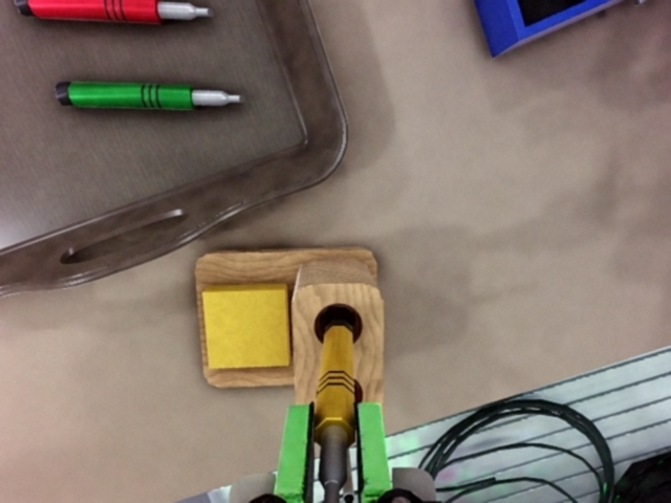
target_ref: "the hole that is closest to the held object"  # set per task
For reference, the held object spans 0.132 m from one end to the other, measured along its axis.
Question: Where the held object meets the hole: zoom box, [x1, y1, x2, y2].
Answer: [270, 280, 380, 390]
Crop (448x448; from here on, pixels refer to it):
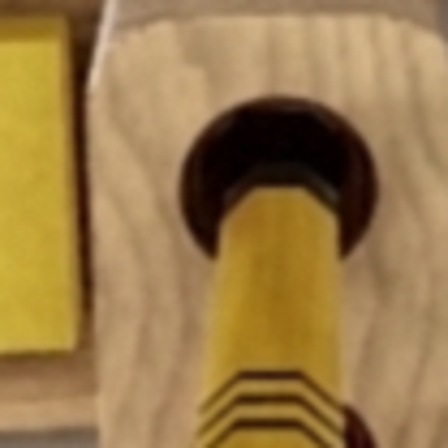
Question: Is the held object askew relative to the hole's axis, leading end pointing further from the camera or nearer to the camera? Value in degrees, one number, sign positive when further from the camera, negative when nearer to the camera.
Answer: -3
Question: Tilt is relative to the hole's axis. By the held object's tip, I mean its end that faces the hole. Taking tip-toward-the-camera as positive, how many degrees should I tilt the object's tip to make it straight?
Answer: -3 degrees
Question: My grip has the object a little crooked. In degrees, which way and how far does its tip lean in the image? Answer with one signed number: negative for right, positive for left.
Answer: -4°
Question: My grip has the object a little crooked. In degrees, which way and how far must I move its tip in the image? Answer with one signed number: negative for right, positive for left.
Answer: 4°
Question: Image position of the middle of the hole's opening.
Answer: (278, 190)
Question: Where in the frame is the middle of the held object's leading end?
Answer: (281, 210)
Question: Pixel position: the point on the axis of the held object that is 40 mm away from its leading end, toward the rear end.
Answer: (273, 390)
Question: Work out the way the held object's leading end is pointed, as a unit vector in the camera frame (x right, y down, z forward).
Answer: [0.03, -0.25, 0.97]
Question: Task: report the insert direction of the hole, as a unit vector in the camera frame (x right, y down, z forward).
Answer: [-0.04, -0.19, 0.98]
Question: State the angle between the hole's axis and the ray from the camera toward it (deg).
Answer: 22 degrees
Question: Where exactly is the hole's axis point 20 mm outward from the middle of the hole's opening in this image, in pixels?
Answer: (286, 256)
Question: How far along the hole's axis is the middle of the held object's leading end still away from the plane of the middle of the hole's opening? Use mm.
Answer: 7.0 mm
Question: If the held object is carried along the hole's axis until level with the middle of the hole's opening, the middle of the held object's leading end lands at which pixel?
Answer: (278, 188)
